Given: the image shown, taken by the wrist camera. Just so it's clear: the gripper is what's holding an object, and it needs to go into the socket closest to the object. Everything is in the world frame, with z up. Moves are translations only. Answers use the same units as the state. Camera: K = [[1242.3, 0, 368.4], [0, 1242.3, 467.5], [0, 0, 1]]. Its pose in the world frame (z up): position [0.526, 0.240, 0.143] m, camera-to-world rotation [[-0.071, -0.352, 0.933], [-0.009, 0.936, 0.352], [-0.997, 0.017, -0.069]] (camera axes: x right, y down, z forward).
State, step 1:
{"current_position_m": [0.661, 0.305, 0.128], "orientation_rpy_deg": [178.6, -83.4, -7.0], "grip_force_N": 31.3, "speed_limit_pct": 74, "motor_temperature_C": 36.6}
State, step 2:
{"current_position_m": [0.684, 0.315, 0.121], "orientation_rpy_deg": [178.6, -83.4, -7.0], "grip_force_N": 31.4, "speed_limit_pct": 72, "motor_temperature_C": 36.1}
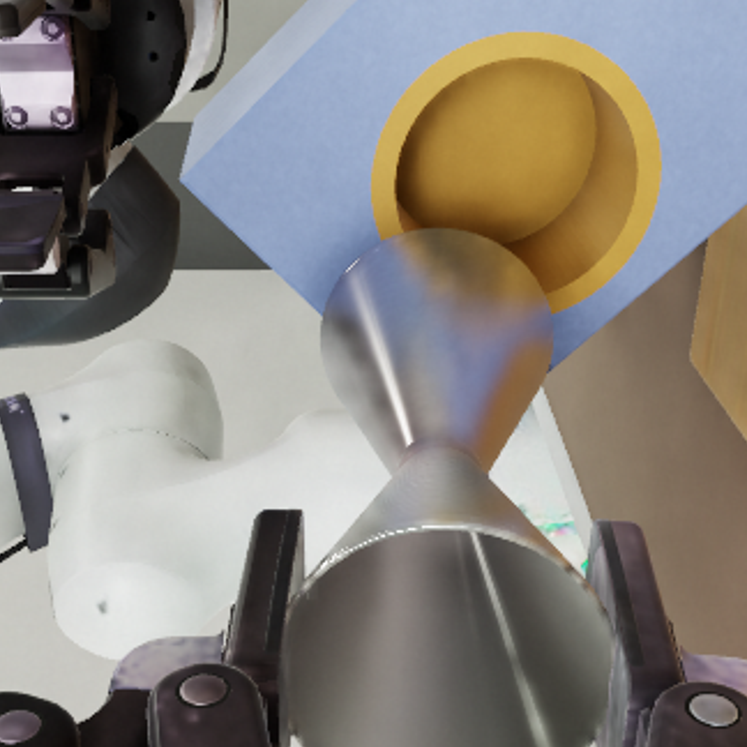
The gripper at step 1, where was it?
[0.661, 0.305, 0.128]

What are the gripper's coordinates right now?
[0.684, 0.315, 0.121]
